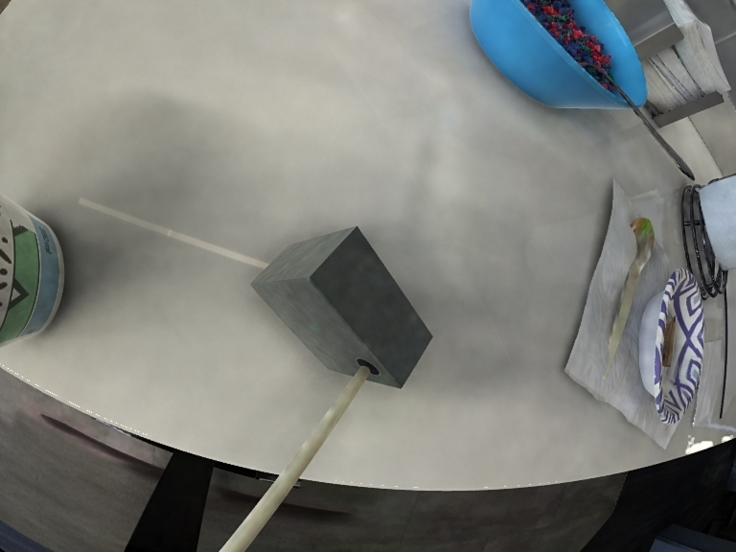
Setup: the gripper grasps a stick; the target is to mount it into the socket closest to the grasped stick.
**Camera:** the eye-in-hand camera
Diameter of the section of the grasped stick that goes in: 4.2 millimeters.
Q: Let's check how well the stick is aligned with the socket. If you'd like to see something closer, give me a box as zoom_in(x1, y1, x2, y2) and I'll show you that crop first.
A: zoom_in(300, 330, 400, 430)
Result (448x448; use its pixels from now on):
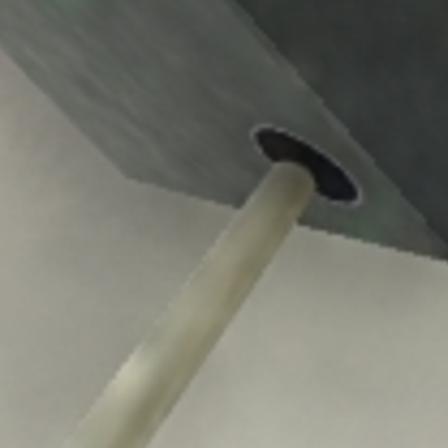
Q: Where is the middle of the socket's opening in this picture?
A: [306, 166]
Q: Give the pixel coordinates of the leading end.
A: [299, 171]
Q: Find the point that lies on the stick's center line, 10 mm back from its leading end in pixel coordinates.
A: [227, 274]
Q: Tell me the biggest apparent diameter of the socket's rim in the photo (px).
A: 121
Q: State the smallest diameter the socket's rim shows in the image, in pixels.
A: 38
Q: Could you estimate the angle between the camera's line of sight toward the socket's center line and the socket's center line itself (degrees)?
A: 71.5
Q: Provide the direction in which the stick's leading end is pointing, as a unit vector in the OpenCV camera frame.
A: [0.49, -0.57, 0.66]
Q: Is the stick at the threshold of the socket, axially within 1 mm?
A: yes
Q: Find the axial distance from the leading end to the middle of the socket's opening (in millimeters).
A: 0.7
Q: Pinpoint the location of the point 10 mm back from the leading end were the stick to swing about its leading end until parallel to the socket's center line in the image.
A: [221, 280]
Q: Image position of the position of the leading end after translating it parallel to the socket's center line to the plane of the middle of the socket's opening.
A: [304, 164]
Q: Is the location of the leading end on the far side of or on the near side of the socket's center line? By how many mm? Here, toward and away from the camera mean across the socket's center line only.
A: 0.0 mm
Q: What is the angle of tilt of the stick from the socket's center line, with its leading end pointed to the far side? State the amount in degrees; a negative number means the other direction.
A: 10.3
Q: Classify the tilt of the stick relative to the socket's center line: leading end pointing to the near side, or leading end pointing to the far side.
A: far side
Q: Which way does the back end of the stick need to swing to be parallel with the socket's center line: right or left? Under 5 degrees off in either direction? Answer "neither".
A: neither
